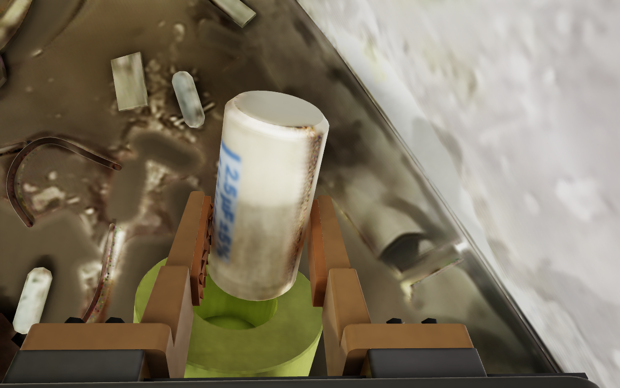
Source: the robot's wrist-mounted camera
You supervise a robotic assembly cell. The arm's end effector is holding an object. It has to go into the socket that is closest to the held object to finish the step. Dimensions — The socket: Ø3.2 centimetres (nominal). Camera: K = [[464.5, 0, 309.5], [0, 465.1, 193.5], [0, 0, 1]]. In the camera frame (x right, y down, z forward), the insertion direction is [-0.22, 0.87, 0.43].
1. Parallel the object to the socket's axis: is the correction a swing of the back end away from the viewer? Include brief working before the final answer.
If it were straight, the object would be seen about 54° from end-on
It's seen about 49° from end-on
Its back end leans 54 - 49 = 5° toward the viewer, so its leading end points away from the viewer
So: yes
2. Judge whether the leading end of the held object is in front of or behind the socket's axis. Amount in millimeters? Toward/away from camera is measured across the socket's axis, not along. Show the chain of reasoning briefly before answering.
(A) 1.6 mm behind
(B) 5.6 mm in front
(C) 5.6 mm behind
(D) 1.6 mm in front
Leading end at (252, 270), socket at (234, 297)
Gap along the axis ≈ 17.4 mm
Pushed straight in, it lands at (244, 310)
Its miss has a component of 10.5 px toward the viewer
Scale that way ≈ 1.87 px/mm
Offset = 10.5 / 1.87 = 5.6 mm
So: B
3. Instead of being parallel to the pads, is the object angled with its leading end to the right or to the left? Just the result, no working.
left
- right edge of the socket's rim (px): (277, 305)
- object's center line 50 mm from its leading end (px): (277, 137)
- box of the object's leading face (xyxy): [206, 242, 295, 303]
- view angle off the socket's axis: 50 degrees
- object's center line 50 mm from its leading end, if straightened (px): (280, 132)
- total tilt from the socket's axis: 4 degrees
